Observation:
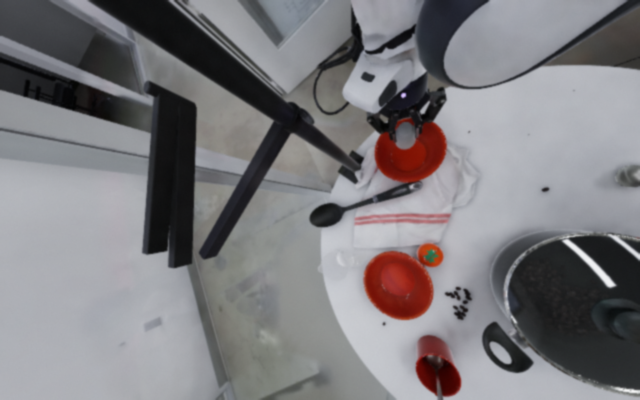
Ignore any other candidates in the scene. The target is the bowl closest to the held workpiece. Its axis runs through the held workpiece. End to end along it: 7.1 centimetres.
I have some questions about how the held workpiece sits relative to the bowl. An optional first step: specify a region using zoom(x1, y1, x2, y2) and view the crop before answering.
zoom(350, 80, 470, 200)
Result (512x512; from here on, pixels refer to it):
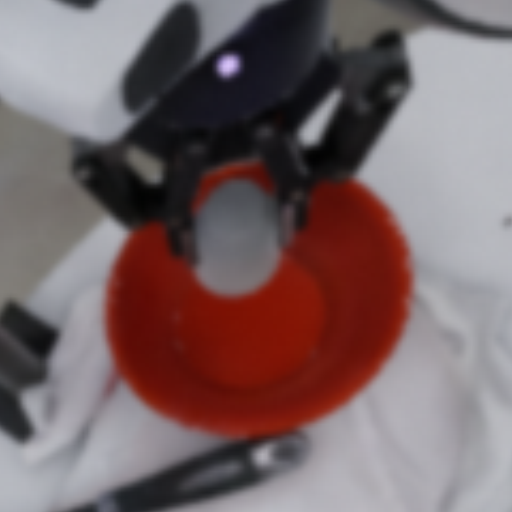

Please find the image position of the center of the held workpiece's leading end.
(236,256)

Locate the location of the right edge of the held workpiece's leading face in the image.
(281,249)

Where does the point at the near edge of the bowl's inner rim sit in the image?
(253,427)

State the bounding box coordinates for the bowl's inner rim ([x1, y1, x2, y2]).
[113, 166, 401, 426]

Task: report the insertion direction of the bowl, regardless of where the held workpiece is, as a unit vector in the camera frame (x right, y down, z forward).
[0.42, 0.04, 0.91]

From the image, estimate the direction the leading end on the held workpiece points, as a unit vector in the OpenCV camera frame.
[0.42, 0.05, 0.91]

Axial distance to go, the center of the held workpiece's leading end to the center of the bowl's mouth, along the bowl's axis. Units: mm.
Unclear at this size: about 0 to 50 mm. A closer look would settle it.

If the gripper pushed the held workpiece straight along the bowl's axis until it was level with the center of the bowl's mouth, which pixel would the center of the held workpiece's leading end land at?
(237,273)

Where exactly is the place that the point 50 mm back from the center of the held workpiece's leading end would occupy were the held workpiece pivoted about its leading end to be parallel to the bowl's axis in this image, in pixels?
(234,224)

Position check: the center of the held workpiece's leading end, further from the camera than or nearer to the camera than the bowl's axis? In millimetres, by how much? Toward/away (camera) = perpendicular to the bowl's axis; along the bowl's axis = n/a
Can't tell exactly from this view: probably between 9.0 mm further and 20.0 mm further. A closer look or another angle would help.
